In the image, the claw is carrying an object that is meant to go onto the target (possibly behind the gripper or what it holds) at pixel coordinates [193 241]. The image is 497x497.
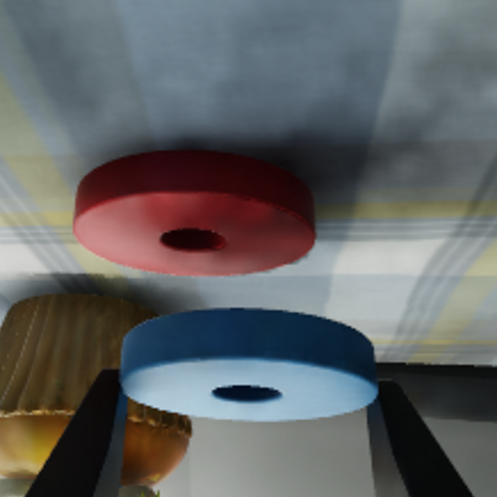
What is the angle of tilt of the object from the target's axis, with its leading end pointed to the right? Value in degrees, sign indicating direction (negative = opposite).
-0.2
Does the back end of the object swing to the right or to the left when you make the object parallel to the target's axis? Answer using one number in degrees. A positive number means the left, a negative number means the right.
0.2
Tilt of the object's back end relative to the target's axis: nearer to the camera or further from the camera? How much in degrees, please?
4.2° nearer
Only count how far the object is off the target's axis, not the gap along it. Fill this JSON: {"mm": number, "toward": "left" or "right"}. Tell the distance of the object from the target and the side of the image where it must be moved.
{"mm": 9.8, "toward": "left"}
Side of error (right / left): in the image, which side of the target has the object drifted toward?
Right
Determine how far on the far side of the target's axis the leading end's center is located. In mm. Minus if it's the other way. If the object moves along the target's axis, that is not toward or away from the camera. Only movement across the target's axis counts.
7.7
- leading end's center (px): [246, 348]
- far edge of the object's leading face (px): [242, 379]
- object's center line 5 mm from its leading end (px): [246, 377]
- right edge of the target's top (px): [316, 245]
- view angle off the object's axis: 74.2°
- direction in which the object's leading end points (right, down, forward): [0.05, -0.82, 0.57]
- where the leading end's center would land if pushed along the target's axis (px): [246, 256]
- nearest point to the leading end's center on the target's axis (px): [189, 336]
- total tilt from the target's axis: 4.2°
